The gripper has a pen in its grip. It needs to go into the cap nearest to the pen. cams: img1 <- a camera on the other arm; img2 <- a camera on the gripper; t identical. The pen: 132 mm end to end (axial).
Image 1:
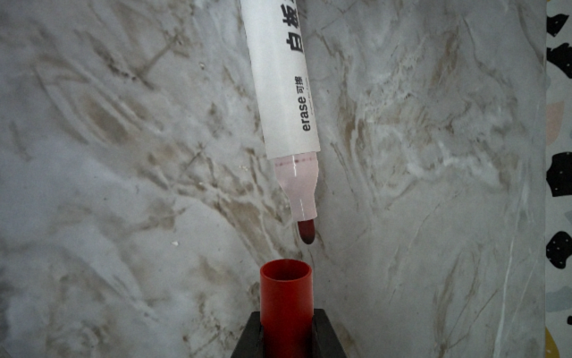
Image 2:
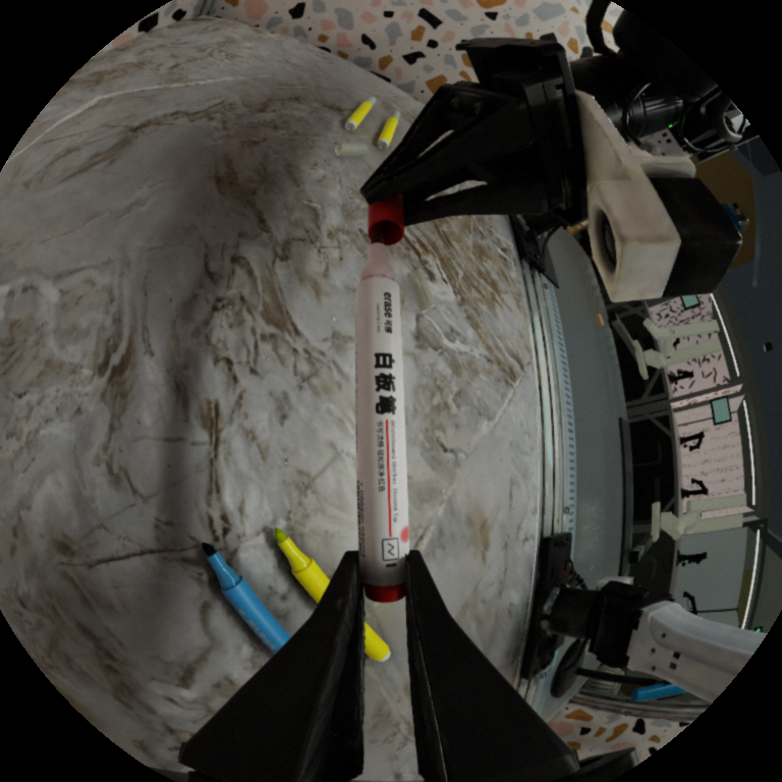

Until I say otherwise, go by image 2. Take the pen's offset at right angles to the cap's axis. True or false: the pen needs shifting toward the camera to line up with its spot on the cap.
False

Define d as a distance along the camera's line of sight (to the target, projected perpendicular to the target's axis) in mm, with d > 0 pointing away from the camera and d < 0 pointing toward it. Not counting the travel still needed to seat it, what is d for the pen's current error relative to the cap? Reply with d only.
-6.0

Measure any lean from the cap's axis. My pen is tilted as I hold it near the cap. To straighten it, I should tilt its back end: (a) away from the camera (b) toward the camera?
b

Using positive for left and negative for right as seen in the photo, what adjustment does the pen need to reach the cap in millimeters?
-3.7 mm

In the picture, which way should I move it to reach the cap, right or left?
right
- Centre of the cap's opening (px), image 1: (285, 269)
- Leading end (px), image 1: (309, 244)
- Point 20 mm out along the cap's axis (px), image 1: (284, 203)
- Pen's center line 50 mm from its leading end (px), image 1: (280, 74)
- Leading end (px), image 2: (377, 233)
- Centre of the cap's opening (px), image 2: (386, 233)
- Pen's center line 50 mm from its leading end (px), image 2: (378, 349)
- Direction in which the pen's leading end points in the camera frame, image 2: [-0.03, -0.98, 0.20]
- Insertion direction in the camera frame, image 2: [-0.03, -0.93, 0.37]
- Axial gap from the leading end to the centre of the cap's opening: 7.4 mm
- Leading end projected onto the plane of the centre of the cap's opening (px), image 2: (376, 222)
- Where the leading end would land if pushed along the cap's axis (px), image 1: (309, 268)
